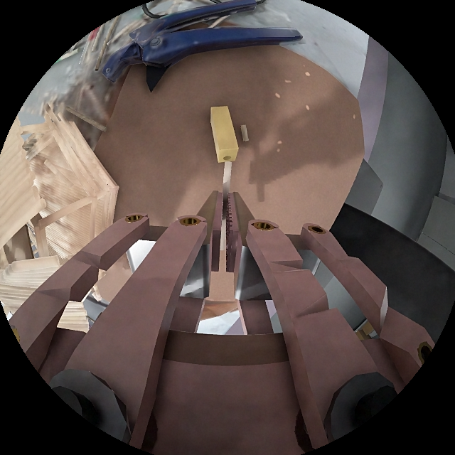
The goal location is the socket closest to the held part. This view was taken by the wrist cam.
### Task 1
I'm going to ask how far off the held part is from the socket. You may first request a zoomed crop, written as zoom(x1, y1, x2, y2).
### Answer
zoom(160, 120, 260, 220)
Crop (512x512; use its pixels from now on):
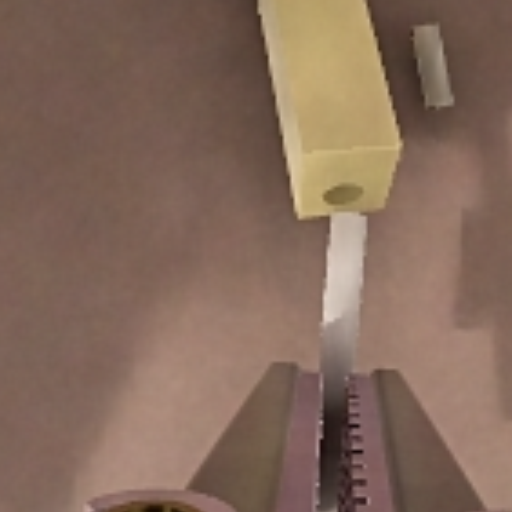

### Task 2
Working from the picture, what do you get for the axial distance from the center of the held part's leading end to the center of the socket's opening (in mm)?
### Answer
4

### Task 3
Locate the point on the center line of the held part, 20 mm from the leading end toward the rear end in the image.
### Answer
(337, 360)

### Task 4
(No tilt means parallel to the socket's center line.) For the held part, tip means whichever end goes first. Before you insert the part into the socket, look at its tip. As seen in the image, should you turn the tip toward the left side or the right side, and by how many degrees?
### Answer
The left side, 15.3 degrees

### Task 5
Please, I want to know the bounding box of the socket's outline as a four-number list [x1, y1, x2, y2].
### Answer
[322, 184, 363, 204]

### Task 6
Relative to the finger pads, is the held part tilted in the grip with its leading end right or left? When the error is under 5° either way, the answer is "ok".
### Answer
ok

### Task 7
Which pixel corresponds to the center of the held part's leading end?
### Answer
(349, 216)

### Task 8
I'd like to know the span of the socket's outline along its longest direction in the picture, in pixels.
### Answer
42

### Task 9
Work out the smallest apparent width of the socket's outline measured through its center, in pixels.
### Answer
19

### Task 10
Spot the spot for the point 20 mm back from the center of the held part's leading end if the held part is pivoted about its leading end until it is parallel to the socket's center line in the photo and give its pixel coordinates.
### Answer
(375, 351)

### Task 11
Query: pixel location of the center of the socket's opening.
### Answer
(343, 194)

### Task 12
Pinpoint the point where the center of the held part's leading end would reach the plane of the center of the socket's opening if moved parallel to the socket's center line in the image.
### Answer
(344, 194)

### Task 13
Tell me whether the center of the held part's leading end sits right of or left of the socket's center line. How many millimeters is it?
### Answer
0 mm

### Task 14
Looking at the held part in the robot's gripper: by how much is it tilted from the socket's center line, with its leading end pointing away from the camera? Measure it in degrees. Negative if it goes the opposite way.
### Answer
-11.3

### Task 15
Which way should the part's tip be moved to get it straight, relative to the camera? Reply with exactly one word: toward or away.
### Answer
away
